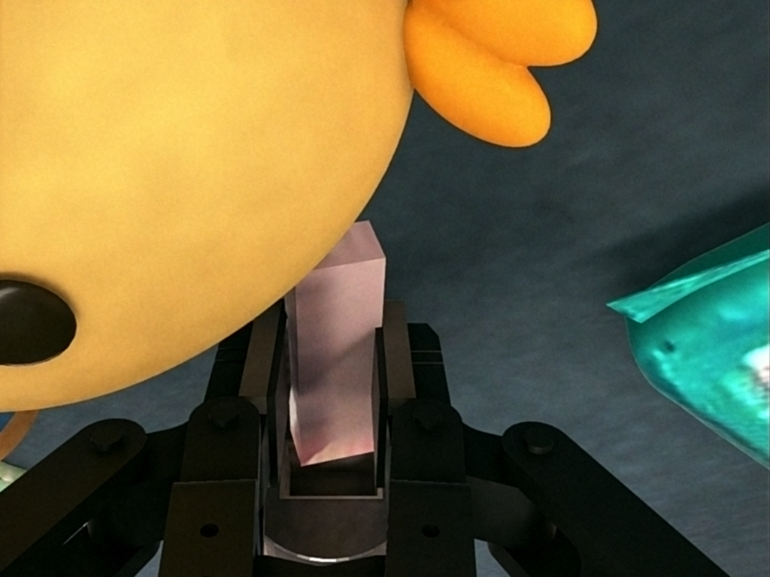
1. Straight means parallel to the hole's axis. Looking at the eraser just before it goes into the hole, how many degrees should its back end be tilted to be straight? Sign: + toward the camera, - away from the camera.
+5°
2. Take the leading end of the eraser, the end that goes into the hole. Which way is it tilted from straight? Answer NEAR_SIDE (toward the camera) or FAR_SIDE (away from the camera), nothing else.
NEAR_SIDE
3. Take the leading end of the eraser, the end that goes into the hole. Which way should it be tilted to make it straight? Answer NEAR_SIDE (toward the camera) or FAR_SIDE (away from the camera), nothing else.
FAR_SIDE
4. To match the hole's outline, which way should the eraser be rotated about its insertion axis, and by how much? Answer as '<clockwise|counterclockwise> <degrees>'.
clockwise 16
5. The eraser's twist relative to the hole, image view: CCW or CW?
CCW
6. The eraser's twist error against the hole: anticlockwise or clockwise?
The twist error is anticlockwise.
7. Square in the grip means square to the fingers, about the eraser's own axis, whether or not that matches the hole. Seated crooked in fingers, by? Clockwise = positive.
-16°
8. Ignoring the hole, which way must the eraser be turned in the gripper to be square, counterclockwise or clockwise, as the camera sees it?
It must be turned clockwise in the gripper.
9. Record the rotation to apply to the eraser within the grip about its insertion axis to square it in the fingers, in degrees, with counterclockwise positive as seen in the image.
-16°
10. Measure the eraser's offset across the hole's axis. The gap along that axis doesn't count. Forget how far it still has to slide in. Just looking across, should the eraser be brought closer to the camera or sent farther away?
closer
